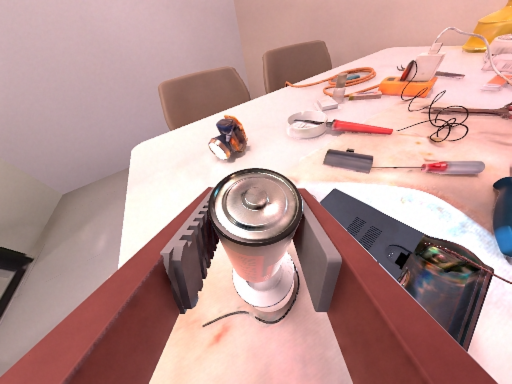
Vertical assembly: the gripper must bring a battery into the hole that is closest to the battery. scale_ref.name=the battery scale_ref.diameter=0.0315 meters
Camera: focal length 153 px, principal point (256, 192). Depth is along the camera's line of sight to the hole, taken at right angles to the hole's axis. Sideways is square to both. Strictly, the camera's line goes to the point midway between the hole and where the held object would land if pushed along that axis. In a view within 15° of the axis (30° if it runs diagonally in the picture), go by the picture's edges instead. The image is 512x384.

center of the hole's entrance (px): (262, 268)
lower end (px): (256, 253)
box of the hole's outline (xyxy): [243, 249, 281, 291]
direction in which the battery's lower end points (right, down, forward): [0.01, 0.63, 0.77]
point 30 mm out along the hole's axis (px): (256, 257)
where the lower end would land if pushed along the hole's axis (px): (266, 275)
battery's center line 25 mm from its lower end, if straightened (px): (247, 235)
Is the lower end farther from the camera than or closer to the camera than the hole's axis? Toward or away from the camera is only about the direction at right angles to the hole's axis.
closer
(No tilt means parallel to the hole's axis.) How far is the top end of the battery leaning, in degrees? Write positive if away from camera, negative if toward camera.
-6.6°
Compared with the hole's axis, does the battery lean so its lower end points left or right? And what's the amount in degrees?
7.3° left
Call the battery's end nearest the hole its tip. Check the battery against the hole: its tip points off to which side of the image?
Left
